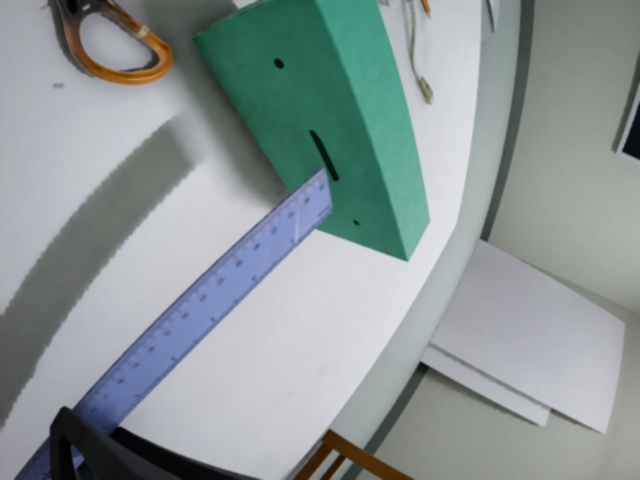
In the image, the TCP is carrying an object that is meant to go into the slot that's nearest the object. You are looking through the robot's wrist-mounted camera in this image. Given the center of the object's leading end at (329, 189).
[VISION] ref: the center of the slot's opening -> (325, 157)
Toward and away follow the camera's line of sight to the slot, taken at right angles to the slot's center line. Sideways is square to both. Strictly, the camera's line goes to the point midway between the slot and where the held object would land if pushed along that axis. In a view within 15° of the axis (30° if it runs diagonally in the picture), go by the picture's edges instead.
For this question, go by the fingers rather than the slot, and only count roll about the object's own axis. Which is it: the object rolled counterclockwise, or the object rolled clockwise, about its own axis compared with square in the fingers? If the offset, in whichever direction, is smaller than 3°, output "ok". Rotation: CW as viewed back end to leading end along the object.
clockwise
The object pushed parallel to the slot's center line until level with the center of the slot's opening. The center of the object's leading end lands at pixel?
(342, 172)
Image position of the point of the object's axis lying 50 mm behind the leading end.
(253, 260)
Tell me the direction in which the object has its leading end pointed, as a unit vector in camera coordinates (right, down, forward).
[0.66, -0.66, 0.36]
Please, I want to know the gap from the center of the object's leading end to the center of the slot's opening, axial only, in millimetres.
12.4 mm
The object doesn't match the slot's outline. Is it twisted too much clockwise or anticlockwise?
clockwise
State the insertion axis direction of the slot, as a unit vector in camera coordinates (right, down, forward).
[0.55, -0.77, 0.33]
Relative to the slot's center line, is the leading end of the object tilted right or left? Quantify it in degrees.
right, 8.7°
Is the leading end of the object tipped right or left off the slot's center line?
right
